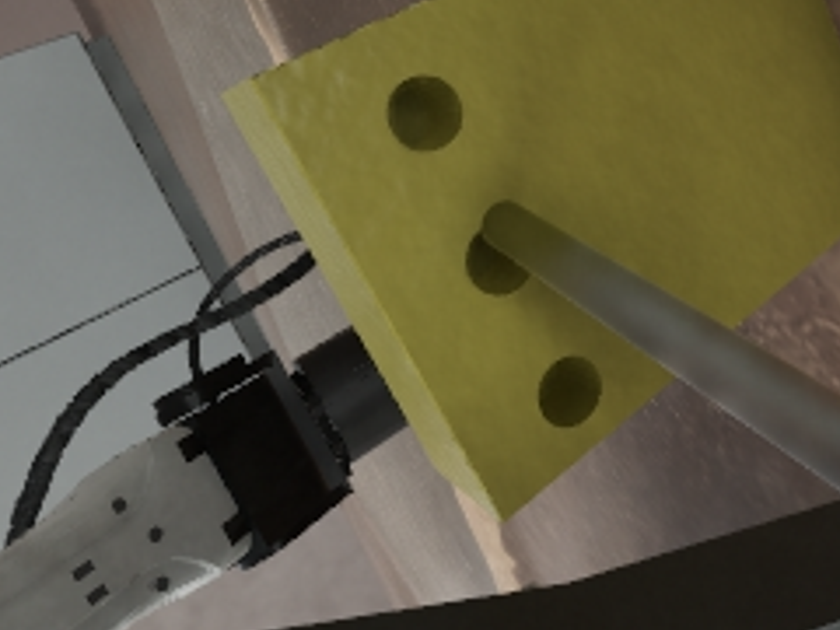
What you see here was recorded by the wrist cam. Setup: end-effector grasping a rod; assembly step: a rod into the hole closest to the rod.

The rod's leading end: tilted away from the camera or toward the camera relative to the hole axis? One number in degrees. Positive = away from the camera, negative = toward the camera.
-6

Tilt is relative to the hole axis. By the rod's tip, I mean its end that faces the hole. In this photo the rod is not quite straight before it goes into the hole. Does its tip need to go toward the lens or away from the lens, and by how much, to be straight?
Away from the lens, 6°

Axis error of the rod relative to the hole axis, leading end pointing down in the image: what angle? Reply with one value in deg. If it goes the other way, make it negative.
-13

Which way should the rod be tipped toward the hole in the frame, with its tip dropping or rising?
dropping

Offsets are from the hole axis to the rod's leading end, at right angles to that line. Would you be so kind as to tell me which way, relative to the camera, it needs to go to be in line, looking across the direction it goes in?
Away from the camera

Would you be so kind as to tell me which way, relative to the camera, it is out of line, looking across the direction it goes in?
Toward the camera

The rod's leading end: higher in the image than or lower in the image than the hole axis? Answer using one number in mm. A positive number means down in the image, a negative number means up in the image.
-5.6

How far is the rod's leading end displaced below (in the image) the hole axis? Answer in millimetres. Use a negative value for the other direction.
-5.6
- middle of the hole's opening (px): (501, 258)
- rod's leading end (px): (500, 221)
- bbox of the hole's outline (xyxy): [465, 221, 534, 295]
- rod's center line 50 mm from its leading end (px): (704, 352)
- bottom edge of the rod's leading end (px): (493, 244)
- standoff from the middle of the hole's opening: 1.5 mm
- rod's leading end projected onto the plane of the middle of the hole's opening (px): (496, 220)
